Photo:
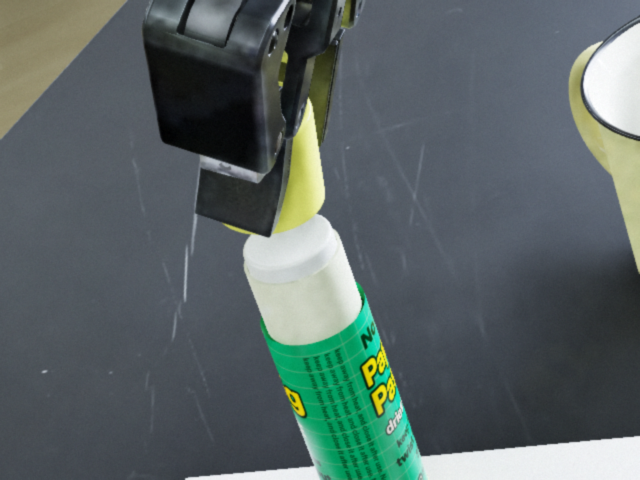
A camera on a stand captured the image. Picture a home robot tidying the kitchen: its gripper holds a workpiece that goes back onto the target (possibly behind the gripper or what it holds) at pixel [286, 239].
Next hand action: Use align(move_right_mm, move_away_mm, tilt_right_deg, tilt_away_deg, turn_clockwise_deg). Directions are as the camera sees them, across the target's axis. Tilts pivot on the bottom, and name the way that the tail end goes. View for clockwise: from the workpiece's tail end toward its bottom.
align(0.7, -10.6, -9, 7, 0)
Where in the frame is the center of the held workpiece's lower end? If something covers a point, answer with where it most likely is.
(269, 199)
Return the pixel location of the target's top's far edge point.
(277, 215)
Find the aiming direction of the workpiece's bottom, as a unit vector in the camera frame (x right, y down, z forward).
[0.11, 0.76, 0.64]
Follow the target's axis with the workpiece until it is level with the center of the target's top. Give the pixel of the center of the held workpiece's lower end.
(276, 219)
